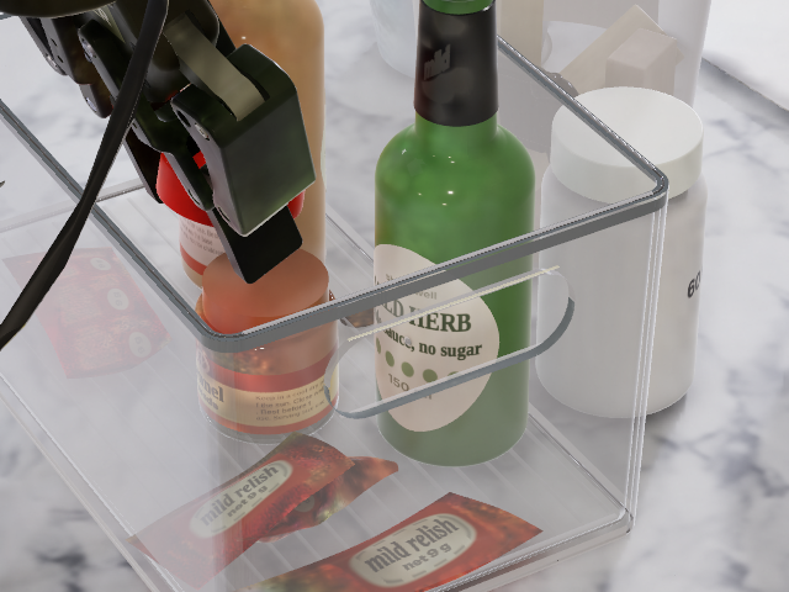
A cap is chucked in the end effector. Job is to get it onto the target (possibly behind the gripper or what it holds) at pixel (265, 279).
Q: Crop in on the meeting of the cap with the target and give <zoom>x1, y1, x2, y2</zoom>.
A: <zoom>100, 70, 420, 390</zoom>
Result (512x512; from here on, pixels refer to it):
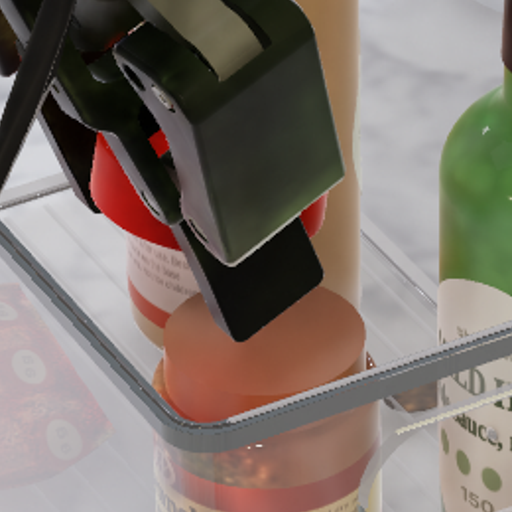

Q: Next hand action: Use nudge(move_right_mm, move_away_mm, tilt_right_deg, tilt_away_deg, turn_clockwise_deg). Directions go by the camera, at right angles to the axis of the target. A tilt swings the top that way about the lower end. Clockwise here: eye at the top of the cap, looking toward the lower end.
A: nudge(10.0, 12.0, -9, -6, 0)
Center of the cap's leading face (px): [207, 200]
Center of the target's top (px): [264, 335]
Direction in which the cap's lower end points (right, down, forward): [-0.15, 0.86, 0.48]
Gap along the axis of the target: 39.9 mm
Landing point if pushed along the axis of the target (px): [213, 373]
